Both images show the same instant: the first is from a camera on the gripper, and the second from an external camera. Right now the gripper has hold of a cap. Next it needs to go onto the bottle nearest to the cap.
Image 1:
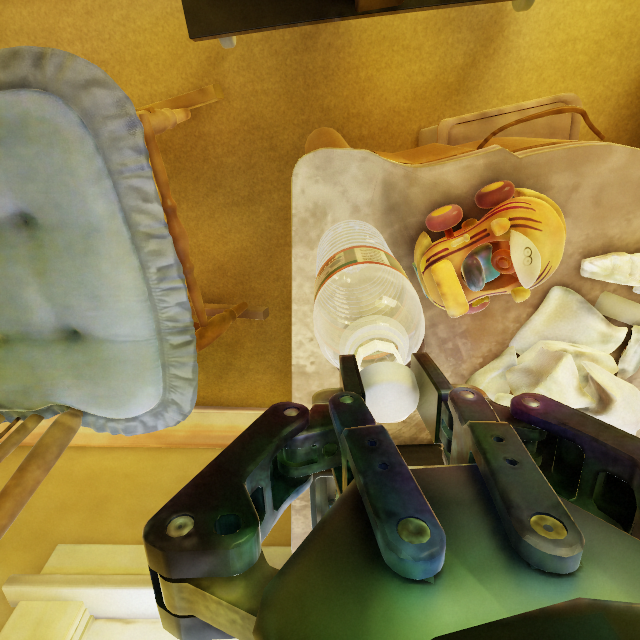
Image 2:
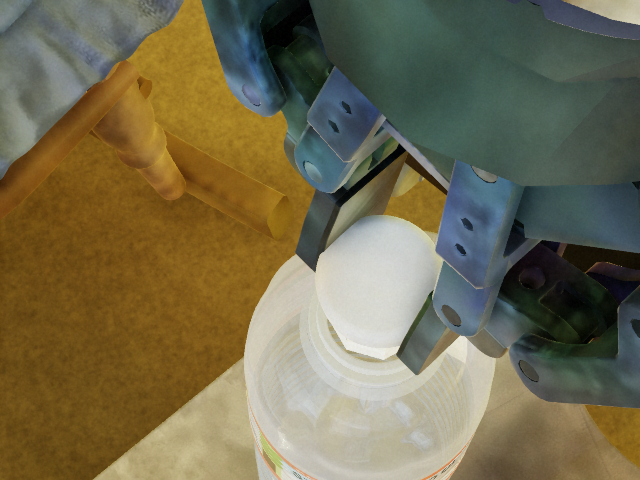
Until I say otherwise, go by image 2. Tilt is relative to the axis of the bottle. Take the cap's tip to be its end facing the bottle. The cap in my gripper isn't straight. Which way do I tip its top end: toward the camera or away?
Away from the camera.
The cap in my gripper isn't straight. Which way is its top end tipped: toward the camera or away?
Toward the camera.
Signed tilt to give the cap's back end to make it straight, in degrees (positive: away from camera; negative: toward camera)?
+9°
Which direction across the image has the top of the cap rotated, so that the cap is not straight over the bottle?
Left
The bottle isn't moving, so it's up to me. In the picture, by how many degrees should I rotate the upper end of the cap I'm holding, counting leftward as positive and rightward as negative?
-5°
